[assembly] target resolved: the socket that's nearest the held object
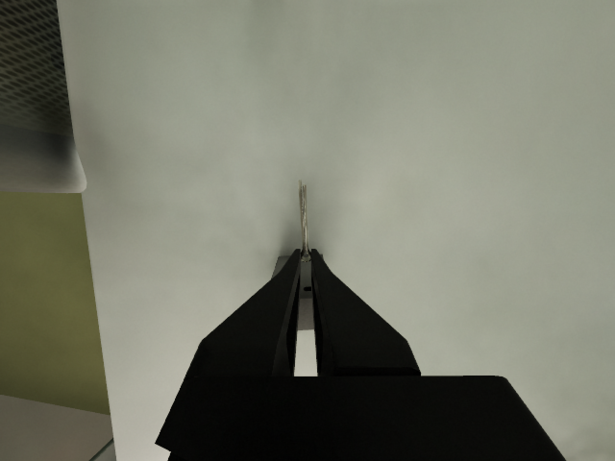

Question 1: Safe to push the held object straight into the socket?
No. Swing the held object's rear end 14 degrees farther from the camera, pivoting on its leading end. Move the held object 1.8 mm right and 1.7 mm closer to the camera. Then slide it straight in.
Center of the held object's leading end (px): [306, 261]
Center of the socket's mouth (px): [310, 288]
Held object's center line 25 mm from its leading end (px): [304, 228]
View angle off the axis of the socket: 55 degrees
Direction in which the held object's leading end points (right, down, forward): [0.03, 0.85, 0.53]

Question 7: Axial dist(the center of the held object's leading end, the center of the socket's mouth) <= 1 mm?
No
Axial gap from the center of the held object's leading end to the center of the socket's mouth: 19.4 mm
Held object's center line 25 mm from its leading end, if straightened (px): [303, 223]
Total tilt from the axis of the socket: 14 degrees
